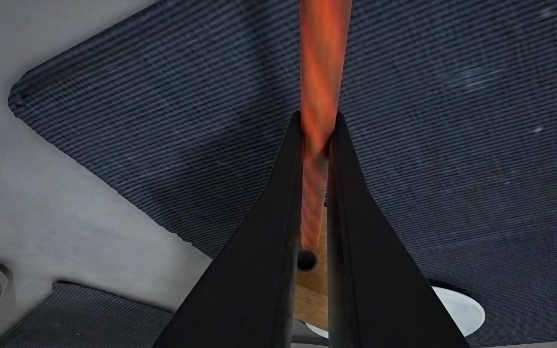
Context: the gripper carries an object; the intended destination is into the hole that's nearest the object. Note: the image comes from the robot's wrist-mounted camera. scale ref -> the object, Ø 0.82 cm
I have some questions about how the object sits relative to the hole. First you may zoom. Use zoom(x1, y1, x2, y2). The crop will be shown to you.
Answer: zoom(270, 190, 370, 290)
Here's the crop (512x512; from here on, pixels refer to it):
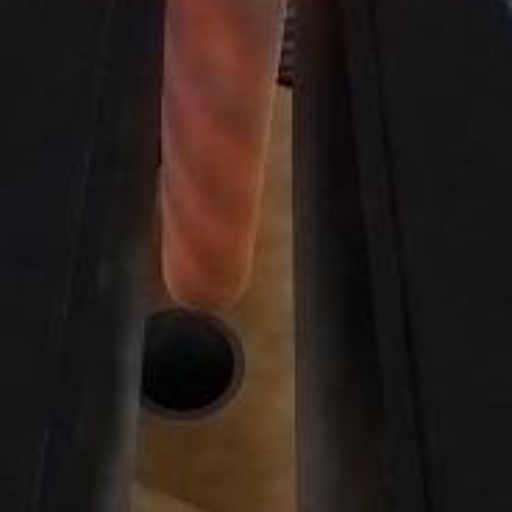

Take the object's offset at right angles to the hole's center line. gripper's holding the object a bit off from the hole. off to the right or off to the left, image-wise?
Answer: to the right

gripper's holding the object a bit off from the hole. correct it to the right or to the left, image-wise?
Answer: to the left

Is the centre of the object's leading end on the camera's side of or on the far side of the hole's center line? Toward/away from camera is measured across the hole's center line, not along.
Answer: Camera's side

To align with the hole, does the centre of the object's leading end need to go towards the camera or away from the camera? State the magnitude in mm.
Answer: Away, 0.8 mm

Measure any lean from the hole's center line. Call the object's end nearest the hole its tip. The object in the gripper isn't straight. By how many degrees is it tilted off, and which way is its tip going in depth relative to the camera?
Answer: 15°, tip away from the camera
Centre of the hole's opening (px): [182, 363]
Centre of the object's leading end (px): [206, 271]
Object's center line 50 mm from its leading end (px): [215, 123]
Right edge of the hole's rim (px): [234, 364]
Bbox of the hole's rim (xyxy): [131, 316, 234, 410]
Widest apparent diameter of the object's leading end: 87 px
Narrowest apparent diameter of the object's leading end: 85 px

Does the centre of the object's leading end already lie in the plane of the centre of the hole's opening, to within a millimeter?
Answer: No
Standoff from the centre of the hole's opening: 21.2 mm
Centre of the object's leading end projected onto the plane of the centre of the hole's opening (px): [204, 371]
